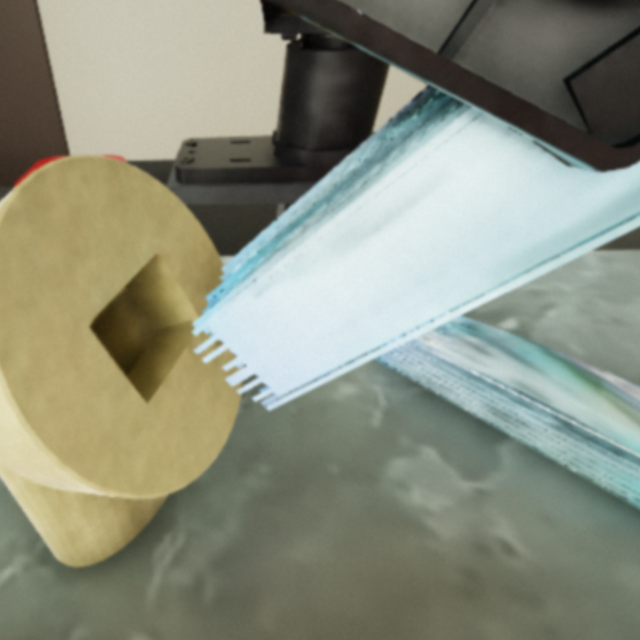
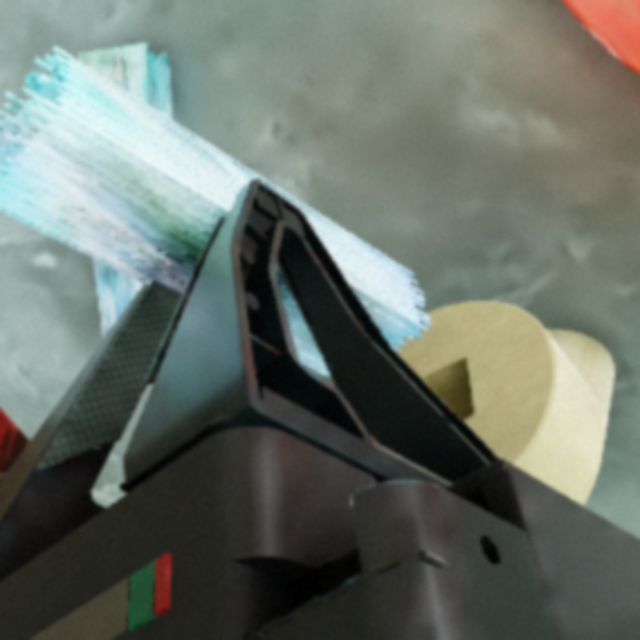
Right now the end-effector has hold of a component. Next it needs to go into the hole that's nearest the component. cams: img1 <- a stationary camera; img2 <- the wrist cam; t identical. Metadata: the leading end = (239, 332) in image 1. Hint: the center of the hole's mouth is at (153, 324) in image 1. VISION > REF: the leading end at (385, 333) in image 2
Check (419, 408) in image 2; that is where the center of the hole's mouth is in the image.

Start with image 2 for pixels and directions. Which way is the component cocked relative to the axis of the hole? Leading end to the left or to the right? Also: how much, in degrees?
right, 15 deg

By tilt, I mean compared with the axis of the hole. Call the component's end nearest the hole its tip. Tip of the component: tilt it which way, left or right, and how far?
15° to the left

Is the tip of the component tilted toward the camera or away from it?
away

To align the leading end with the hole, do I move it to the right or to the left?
left
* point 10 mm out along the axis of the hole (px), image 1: (190, 312)
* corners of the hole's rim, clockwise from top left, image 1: (158, 250), (202, 322), (148, 405), (86, 326)
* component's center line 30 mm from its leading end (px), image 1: (420, 204)
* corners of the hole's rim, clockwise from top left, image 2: (371, 402), (466, 356), (476, 414), (372, 462)
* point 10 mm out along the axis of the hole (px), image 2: (396, 380)
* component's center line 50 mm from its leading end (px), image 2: (221, 240)
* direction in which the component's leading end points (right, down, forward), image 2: [0.72, 0.46, 0.52]
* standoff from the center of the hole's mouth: 19.8 mm
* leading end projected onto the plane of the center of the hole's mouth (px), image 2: (431, 388)
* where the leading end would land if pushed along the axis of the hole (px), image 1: (157, 351)

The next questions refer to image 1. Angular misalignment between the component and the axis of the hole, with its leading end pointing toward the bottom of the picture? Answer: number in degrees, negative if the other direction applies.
19

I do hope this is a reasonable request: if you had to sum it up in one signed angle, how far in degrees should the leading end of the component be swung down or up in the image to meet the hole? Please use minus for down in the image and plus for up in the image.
+19°
